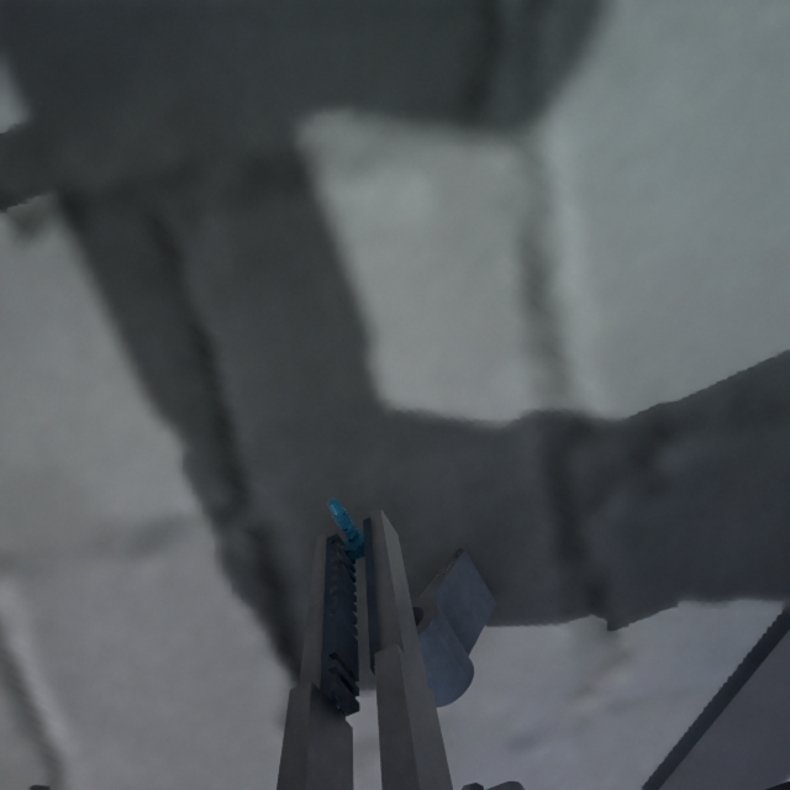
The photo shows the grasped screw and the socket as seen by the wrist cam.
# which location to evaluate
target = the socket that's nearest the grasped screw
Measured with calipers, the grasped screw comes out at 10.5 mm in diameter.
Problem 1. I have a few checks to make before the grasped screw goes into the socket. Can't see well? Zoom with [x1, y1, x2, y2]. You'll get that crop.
[280, 460, 520, 700]
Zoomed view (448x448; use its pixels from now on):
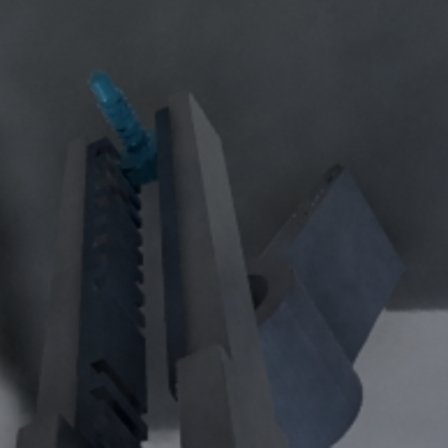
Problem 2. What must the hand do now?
Move the grasped screw 5 mm toward the camera. Then guide it straight in.
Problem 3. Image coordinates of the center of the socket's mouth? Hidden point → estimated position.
(239, 299)
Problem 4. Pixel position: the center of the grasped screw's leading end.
(155, 170)
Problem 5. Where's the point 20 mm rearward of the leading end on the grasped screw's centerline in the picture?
(95, 74)
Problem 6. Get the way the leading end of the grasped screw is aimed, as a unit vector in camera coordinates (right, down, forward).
[0.48, 0.85, 0.22]
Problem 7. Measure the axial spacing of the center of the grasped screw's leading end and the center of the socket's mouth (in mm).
25 mm
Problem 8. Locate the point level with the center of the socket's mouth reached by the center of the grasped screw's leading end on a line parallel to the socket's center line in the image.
(228, 286)
